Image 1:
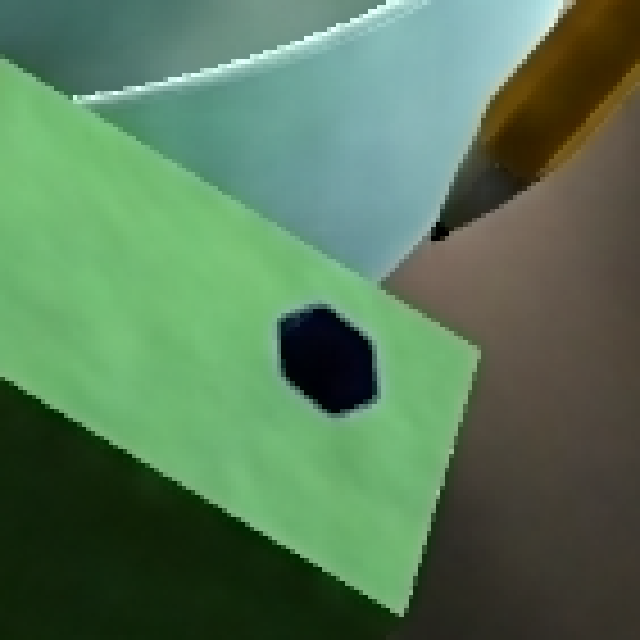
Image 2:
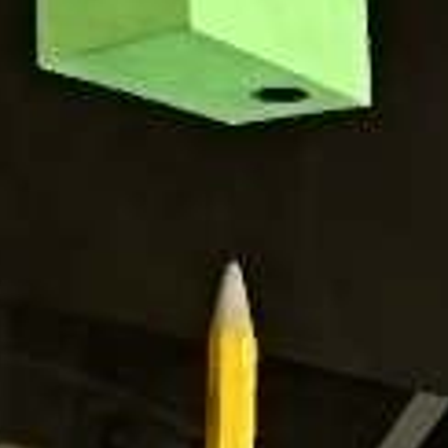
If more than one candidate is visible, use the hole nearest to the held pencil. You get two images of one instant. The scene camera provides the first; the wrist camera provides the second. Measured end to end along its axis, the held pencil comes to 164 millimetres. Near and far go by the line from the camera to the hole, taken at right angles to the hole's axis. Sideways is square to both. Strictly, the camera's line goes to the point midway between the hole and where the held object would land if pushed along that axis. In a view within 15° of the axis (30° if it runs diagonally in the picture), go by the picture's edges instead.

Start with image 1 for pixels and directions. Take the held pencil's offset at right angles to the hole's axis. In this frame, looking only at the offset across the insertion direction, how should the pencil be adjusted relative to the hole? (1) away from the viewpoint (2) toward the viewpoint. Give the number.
1

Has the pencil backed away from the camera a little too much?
No

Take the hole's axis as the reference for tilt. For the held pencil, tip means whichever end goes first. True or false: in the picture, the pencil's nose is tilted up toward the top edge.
False

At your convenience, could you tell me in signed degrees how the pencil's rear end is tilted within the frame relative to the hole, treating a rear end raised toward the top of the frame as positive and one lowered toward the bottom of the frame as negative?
+5°

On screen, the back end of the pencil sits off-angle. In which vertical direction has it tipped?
Up
